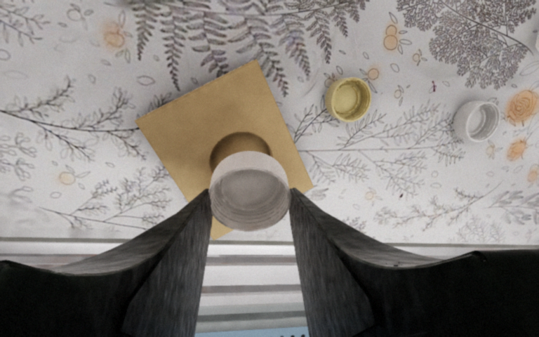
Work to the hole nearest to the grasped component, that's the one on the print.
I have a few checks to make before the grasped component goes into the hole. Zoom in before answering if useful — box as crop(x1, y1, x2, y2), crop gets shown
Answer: crop(190, 90, 330, 230)
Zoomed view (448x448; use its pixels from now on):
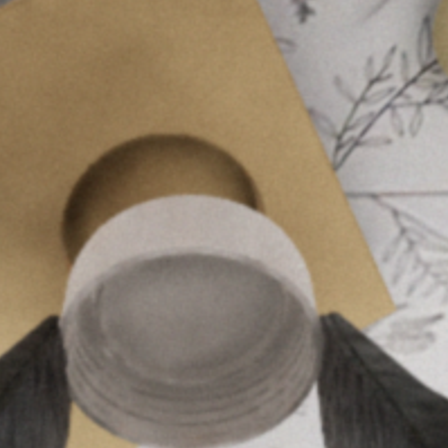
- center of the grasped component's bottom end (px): (190, 294)
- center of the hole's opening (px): (166, 235)
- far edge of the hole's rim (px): (202, 322)
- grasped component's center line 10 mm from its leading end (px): (190, 331)
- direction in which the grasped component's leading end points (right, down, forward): [-0.07, -0.55, 0.83]
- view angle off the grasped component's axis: 36°
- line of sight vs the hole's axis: 18°
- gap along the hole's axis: 32.7 mm
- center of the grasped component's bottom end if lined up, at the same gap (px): (189, 290)
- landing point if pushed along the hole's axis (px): (167, 238)
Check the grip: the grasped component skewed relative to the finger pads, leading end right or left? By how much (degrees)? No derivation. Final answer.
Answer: 0°
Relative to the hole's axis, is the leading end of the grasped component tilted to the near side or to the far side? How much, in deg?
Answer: 12° to the near side
